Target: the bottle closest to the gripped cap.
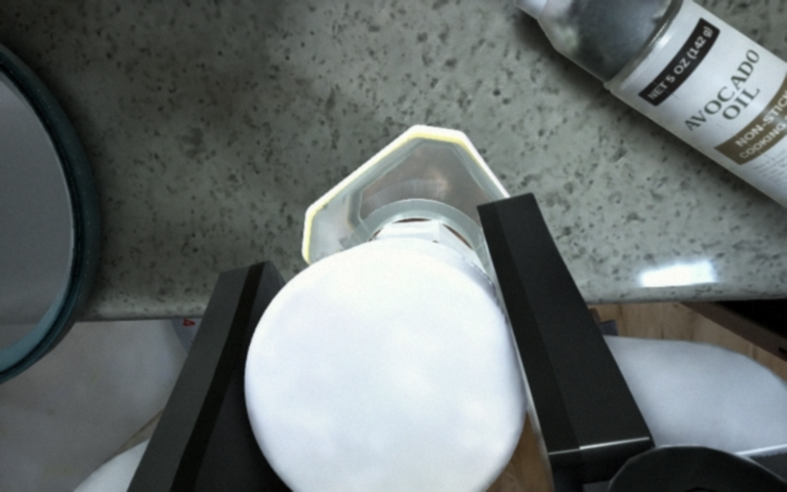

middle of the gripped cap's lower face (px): x=403, y=342
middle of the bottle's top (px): x=412, y=306
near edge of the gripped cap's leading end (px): x=422, y=237
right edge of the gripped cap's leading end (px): x=512, y=364
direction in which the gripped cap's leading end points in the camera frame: [0.14, -0.03, 0.99]
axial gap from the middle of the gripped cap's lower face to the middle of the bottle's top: 9.0 mm
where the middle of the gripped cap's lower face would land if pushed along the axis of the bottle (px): x=407, y=323
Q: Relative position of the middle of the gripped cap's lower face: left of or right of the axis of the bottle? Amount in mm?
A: 0.5 mm left
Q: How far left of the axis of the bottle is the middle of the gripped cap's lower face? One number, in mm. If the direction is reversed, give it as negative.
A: 0.5
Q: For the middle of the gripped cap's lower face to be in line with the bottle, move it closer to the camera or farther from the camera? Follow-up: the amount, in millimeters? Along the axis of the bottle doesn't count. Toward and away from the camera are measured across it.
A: 2.9 mm closer
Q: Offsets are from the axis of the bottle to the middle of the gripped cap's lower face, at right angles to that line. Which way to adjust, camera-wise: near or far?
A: Near.
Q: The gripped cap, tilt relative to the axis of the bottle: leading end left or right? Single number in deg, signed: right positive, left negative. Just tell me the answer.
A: 4
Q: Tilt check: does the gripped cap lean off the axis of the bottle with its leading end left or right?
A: right
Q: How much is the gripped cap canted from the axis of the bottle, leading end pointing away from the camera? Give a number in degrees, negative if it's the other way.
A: 7
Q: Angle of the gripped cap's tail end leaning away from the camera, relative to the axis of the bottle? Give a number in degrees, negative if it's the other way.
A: -7
